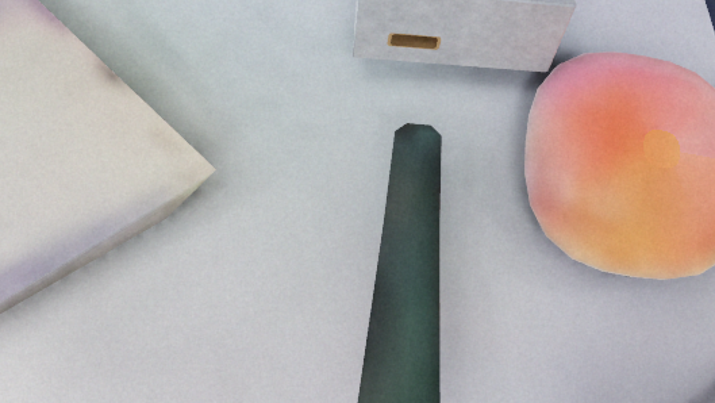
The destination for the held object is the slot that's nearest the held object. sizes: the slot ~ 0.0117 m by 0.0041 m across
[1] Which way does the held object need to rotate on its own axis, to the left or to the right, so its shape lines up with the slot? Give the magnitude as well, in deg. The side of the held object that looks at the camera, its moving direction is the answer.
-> 4 deg right
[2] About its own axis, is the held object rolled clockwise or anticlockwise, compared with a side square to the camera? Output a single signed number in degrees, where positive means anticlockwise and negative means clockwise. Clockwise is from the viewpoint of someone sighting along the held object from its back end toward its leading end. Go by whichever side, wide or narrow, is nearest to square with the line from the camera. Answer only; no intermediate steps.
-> -2
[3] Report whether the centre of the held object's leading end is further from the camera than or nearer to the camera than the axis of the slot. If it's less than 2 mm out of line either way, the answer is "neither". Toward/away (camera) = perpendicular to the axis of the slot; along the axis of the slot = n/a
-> neither
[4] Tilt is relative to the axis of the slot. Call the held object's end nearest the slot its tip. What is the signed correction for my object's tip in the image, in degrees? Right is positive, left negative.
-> -5°
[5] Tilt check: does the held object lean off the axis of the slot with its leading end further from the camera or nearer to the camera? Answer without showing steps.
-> Further
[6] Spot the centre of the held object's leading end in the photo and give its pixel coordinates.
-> x=418, y=127
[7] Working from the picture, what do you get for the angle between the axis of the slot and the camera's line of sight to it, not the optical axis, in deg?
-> 44
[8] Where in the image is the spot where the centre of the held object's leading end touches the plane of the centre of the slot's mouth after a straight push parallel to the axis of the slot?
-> x=414, y=40
